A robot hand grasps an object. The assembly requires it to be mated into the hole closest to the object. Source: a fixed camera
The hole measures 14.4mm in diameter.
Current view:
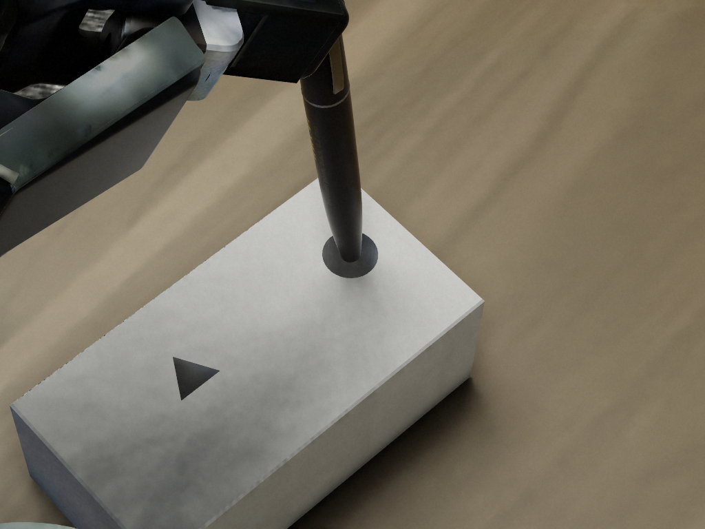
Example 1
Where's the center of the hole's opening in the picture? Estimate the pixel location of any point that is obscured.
(350, 254)

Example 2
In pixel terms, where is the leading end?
(350, 253)

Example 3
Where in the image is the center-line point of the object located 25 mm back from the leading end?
(342, 202)

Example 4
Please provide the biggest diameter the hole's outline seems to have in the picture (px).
56

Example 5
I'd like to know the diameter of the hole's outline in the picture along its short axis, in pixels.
47

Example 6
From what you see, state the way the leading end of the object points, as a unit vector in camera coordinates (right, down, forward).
[0.07, 0.49, 0.87]

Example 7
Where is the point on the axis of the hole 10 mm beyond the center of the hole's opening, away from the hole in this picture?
(351, 233)

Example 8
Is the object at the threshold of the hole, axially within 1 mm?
yes

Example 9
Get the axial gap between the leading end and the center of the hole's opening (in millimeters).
0.3

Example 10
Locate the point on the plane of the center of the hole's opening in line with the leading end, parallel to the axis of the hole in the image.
(350, 254)

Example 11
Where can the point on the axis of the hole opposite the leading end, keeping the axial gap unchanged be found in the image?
(350, 253)

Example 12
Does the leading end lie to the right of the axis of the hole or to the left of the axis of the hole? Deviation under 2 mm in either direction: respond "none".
none

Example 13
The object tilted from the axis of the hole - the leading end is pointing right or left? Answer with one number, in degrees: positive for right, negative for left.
6

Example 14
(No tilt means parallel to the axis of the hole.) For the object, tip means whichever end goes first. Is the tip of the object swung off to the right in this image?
Yes.

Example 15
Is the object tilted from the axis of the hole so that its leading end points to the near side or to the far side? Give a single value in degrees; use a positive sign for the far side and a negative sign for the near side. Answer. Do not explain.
2

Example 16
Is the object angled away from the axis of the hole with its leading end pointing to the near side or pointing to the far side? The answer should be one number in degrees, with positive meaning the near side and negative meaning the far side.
-2

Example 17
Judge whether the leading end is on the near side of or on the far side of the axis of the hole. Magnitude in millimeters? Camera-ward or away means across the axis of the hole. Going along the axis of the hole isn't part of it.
0.0 mm
